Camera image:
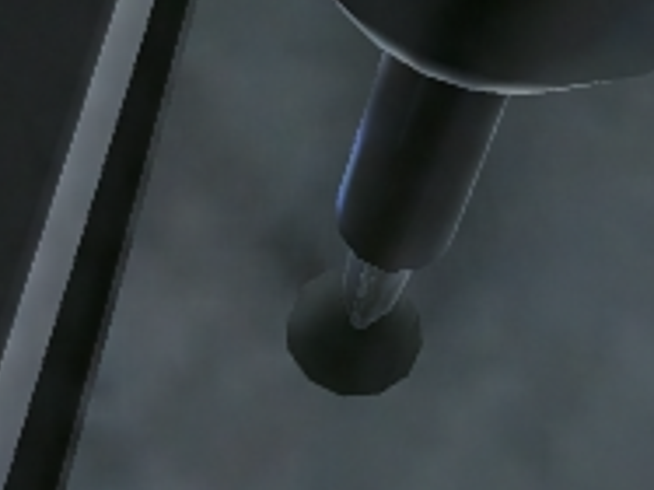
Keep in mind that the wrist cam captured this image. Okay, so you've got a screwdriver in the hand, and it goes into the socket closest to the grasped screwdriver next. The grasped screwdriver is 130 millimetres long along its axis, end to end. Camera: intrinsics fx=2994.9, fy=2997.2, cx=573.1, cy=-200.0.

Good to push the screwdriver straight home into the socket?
Yes. It's lined up and straight, so slide it straight in.
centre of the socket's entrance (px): [354, 331]
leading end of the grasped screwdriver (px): [359, 320]
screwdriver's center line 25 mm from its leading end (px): [461, 31]
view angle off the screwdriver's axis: 26°
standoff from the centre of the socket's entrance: 1.1 mm
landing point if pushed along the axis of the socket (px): [355, 330]
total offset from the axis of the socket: 0.1 mm
